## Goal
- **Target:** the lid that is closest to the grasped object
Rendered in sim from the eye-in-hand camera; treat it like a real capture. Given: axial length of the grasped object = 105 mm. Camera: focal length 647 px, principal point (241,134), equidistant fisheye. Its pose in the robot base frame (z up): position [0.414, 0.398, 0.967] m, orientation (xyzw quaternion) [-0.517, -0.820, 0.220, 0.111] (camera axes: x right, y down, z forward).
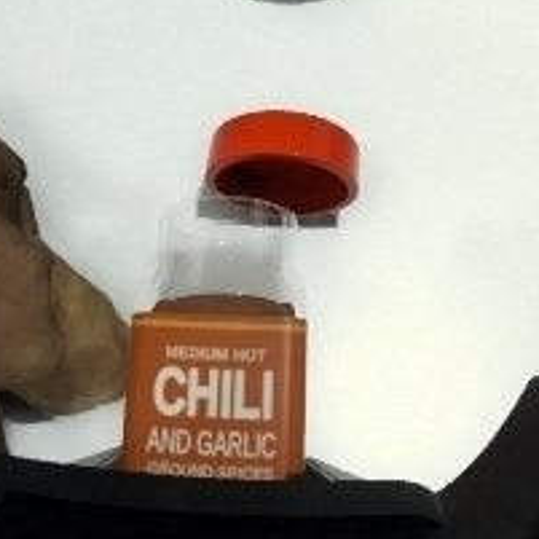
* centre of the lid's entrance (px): (281,188)
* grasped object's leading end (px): (228,220)
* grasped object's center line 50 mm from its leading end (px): (219,402)
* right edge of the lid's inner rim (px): (348,196)
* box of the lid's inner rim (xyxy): [214, 158, 349, 213]
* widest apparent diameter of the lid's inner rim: 136 px
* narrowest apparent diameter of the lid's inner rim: 53 px
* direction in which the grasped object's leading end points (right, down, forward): [0.04, -0.89, 0.46]
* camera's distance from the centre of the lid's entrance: 18.4 cm
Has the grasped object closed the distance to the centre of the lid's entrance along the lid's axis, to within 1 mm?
no
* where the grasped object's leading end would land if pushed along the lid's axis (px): (233,182)
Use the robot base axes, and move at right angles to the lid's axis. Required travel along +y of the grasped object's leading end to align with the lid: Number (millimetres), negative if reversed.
13
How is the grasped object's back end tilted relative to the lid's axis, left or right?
right
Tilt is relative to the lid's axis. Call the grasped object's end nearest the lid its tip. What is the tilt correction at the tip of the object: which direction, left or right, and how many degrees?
Right, 5°
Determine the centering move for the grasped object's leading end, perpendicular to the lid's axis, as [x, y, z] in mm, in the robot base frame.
[-4.5, 12.9, -1.1]
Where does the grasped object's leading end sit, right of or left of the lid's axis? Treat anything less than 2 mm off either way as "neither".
left
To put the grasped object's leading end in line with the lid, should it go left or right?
right
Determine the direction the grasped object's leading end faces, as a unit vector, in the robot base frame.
[-0.91, -0.40, 0.02]
